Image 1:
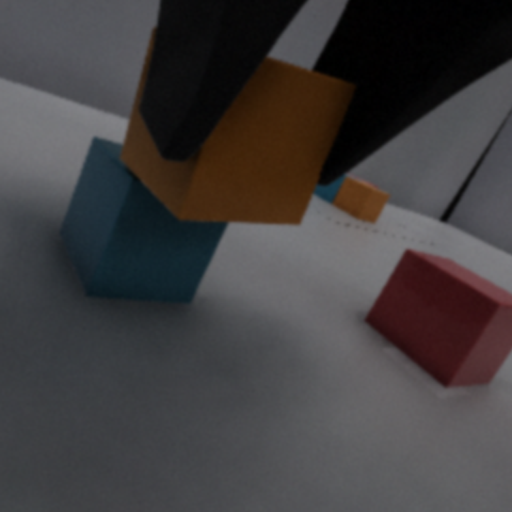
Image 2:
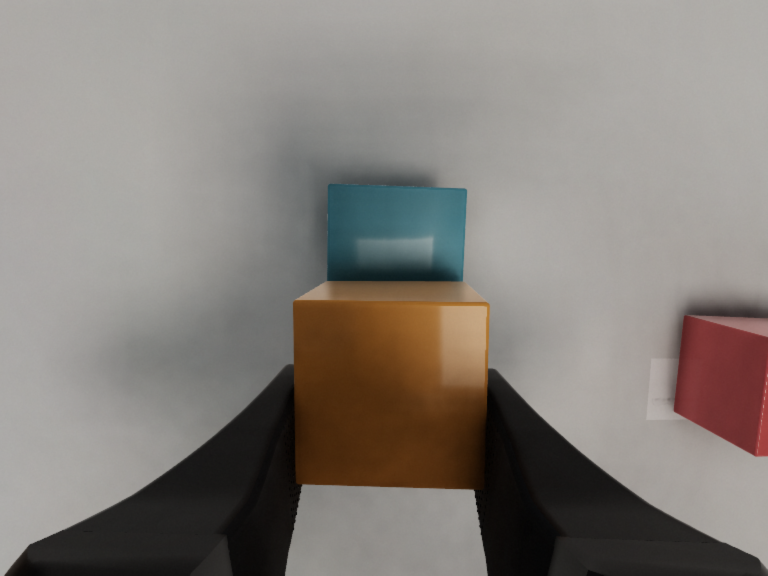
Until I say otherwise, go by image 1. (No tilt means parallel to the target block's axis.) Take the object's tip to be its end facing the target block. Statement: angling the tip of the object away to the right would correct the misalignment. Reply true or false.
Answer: false

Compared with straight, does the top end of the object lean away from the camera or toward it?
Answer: toward

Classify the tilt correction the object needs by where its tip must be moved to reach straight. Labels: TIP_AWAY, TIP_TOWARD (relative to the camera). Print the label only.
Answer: TIP_TOWARD

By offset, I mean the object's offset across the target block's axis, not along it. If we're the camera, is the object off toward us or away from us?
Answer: toward us

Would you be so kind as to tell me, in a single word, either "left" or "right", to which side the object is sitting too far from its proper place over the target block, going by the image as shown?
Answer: right
